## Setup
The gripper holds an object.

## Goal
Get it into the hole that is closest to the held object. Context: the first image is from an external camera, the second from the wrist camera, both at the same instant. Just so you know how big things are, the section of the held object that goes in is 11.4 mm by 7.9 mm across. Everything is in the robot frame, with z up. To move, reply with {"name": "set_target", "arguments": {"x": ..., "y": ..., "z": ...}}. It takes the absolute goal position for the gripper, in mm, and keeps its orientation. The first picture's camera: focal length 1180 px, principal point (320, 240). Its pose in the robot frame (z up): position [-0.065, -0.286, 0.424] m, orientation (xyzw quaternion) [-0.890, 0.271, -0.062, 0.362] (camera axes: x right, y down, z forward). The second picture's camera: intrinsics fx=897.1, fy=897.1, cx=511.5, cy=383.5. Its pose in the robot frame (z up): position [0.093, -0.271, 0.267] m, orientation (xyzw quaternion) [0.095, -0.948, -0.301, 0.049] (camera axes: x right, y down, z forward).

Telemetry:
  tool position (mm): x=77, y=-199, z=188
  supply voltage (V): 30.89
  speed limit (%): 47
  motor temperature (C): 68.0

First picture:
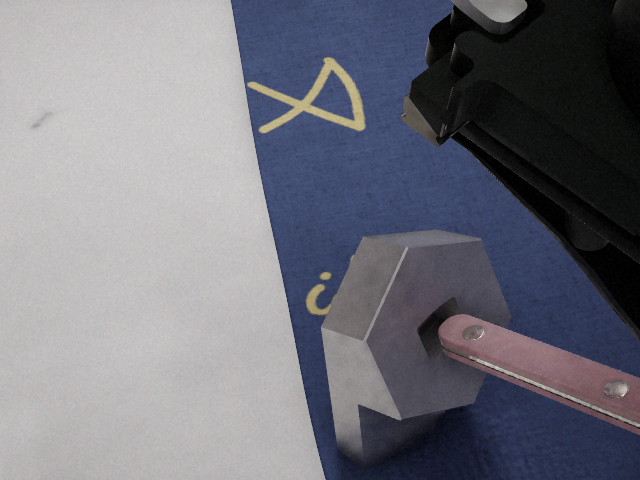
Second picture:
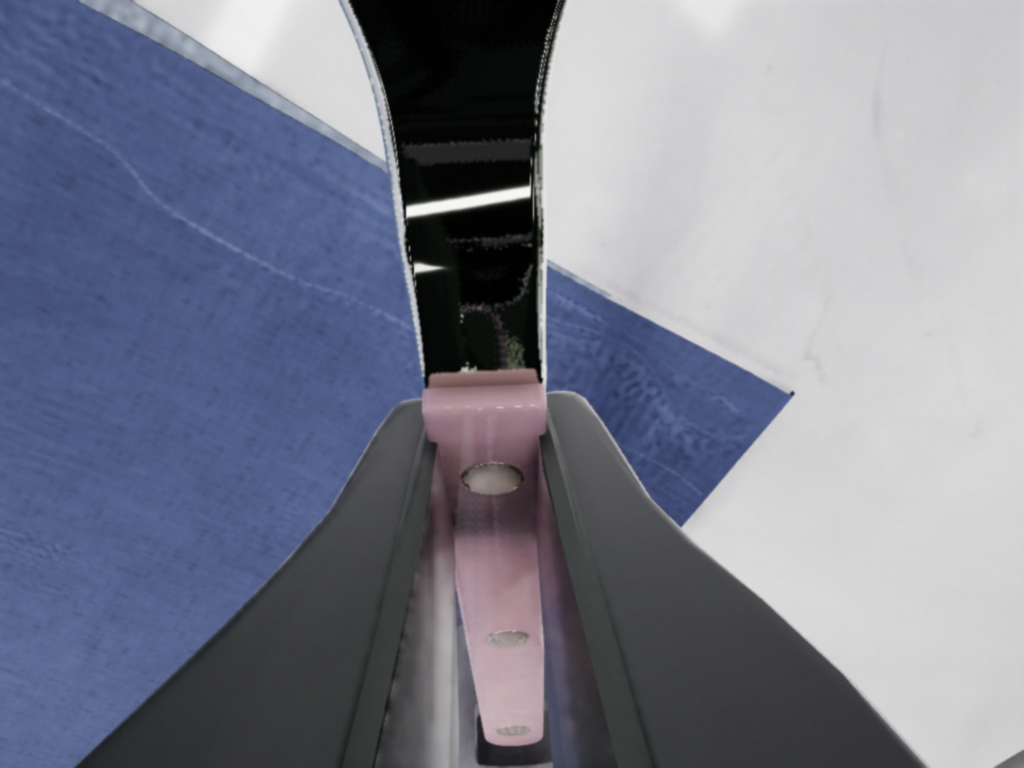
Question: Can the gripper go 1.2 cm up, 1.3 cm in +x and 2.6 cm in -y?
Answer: {"name": "set_target", "arguments": {"x": 90, "y": -225, "z": 200}}
